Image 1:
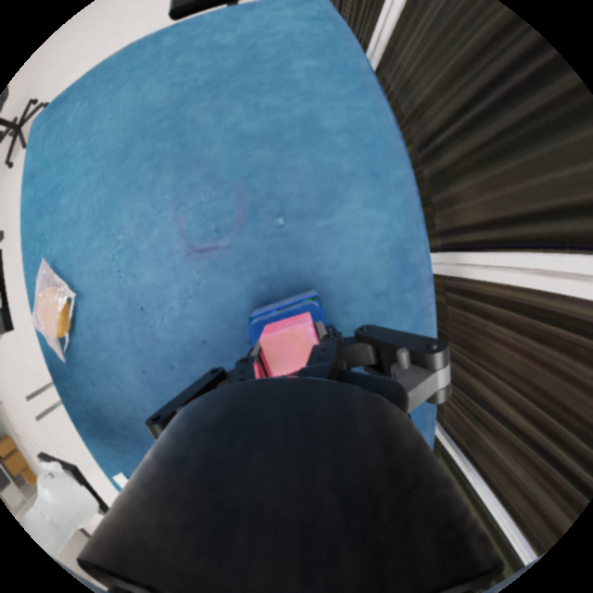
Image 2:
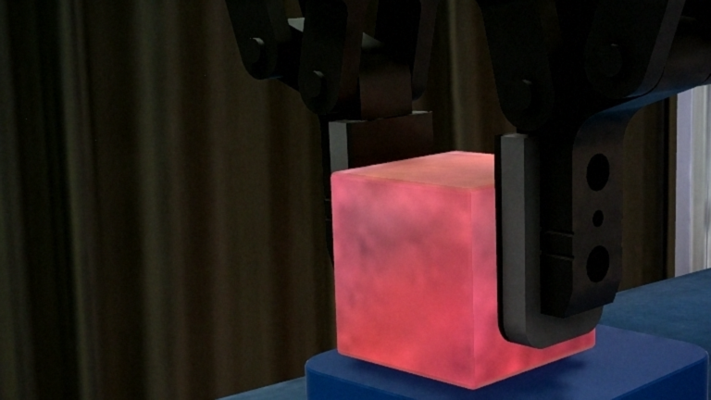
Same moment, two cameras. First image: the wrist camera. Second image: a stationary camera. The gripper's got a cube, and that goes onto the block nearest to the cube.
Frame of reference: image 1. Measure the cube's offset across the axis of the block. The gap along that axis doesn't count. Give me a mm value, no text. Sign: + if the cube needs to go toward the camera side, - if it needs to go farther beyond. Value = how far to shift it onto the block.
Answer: -8.8

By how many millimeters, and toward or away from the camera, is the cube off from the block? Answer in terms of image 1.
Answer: 8.8 mm toward the camera.

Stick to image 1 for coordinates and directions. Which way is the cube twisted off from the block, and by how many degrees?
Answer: Clockwise, 2°
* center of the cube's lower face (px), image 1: (294, 339)
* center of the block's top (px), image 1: (293, 348)
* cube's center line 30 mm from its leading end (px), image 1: (293, 353)
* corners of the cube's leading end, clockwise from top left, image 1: (265, 324), (309, 311), (322, 352), (279, 365)
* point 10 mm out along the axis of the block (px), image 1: (293, 353)
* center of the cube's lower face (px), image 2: (465, 350)
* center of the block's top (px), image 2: (505, 356)
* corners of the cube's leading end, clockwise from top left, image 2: (335, 354), (459, 317), (597, 347), (473, 391)
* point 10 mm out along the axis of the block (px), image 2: (505, 306)
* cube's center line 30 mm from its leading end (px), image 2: (462, 196)
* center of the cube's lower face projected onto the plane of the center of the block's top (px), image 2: (466, 363)
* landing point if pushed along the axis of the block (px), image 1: (294, 338)
